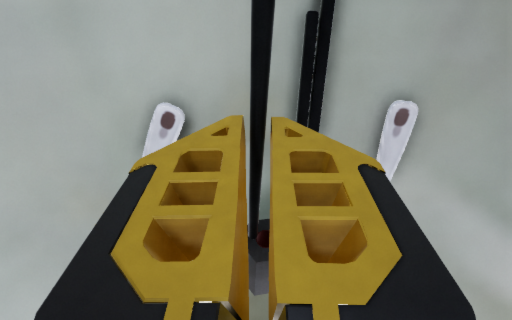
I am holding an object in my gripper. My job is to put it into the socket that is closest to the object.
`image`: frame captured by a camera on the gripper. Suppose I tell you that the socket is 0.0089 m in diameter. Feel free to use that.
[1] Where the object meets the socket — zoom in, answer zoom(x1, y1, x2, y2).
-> zoom(210, 180, 310, 280)
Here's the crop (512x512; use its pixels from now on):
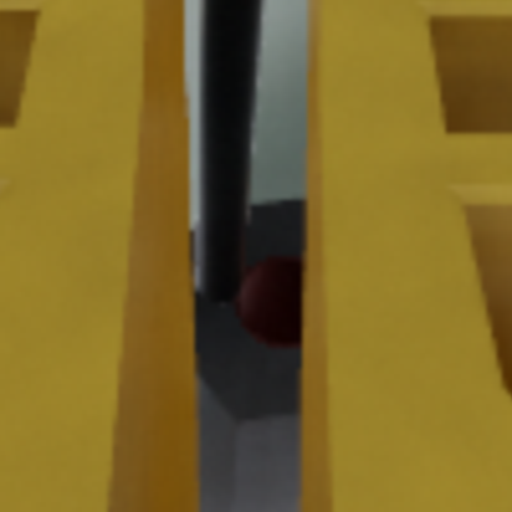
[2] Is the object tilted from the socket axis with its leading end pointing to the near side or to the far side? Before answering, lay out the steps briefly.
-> If it were straight, the object would be seen about 29° from end-on
It's seen about 36° from end-on
Its tail end leans 36 - 29 = 7° to the far side, so its leading end points to the near side
Answer: Near side
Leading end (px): [219, 290]
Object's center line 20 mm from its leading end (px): [226, 152]
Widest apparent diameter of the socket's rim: 93 px
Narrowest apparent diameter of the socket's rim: 84 px
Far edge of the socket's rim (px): [287, 260]
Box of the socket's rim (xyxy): [238, 259, 331, 344]
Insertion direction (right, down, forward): [-0.03, 0.70, 0.71]
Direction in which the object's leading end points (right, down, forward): [-0.03, 0.77, 0.63]
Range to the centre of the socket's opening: 14.6 cm
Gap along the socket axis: 1.4 mm
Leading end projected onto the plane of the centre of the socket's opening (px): [219, 298]
